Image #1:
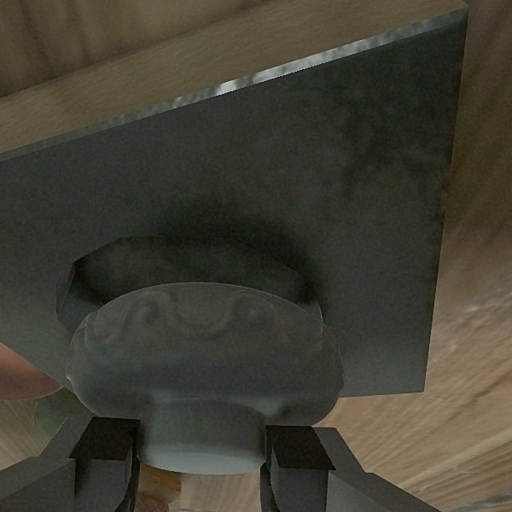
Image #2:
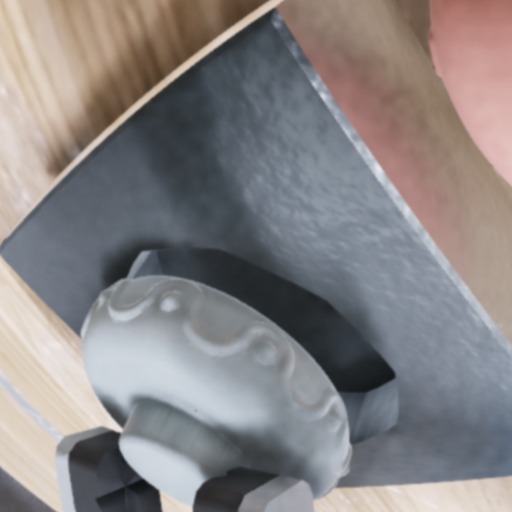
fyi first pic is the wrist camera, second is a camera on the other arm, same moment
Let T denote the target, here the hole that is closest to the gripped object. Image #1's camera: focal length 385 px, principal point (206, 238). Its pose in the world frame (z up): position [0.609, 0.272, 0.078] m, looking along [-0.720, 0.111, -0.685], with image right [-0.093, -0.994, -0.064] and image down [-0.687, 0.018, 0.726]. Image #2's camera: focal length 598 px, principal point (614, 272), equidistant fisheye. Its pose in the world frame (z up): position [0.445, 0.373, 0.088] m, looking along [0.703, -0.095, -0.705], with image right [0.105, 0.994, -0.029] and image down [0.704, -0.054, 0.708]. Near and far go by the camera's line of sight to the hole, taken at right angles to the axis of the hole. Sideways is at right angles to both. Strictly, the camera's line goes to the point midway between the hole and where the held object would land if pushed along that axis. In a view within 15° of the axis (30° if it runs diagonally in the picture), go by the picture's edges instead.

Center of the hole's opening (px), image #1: (187, 325)
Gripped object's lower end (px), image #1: (206, 339)
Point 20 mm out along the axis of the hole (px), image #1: (178, 407)
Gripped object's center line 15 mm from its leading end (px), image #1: (203, 403)
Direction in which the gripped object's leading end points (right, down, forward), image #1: [0.05, -0.77, 0.64]
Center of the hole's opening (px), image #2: (253, 363)
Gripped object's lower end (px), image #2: (227, 371)
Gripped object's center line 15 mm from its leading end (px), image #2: (197, 430)
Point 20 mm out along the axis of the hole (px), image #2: (218, 446)
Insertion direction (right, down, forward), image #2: [0.03, -0.71, 0.71]
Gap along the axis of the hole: 3.2 mm
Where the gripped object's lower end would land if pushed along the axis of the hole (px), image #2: (233, 359)
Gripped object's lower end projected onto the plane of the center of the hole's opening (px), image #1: (207, 327)

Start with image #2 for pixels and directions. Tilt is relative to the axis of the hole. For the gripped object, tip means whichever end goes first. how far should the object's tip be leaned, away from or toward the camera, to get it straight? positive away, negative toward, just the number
-2.2°

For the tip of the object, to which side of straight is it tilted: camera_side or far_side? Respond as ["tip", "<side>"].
["tip", "far_side"]

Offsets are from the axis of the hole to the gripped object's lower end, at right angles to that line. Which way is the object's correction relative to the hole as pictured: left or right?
Right

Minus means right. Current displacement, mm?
4.3 mm

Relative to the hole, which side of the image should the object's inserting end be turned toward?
Left

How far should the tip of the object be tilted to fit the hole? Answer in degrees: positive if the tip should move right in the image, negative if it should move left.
-3.1°

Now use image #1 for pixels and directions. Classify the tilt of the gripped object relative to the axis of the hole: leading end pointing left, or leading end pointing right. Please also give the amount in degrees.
Left, 1.0 deg

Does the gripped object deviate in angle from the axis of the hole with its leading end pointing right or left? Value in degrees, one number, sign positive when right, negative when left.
-1.0
